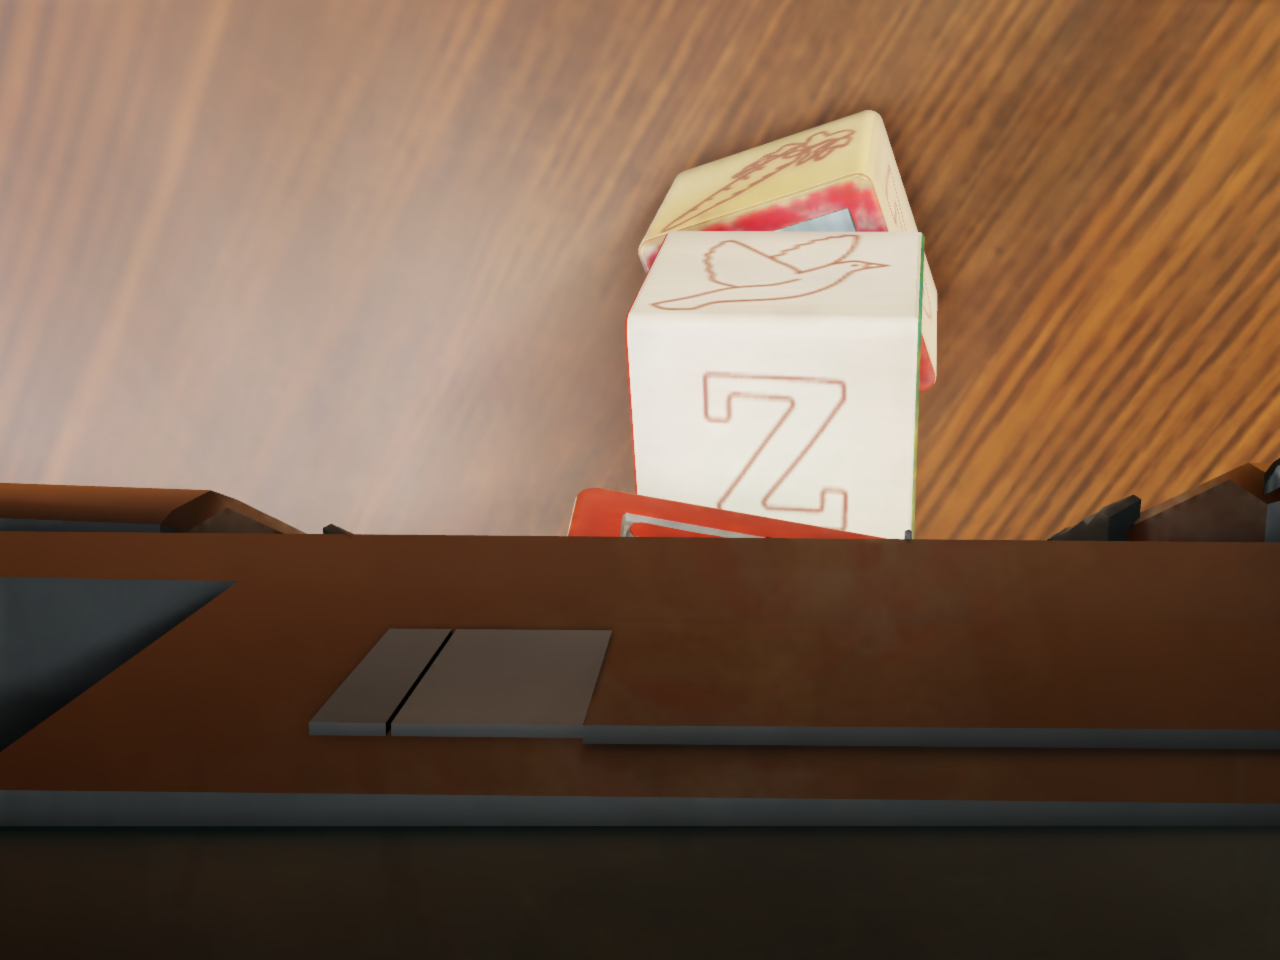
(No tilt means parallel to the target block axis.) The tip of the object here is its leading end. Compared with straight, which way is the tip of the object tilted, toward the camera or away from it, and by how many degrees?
Away from the camera, 5°

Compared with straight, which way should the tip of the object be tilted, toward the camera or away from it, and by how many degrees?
Toward the camera, 5°

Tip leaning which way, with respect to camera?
Away from the camera.

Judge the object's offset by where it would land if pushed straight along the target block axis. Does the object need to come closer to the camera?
Yes.

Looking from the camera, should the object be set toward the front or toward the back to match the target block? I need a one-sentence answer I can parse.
It should be set toward the front.

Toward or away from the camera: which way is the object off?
Away from the camera

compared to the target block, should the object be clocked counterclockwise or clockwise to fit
counterclockwise

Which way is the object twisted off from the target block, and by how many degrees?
Clockwise, 12°

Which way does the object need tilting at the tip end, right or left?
Right

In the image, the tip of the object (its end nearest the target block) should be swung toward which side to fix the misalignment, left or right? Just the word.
right
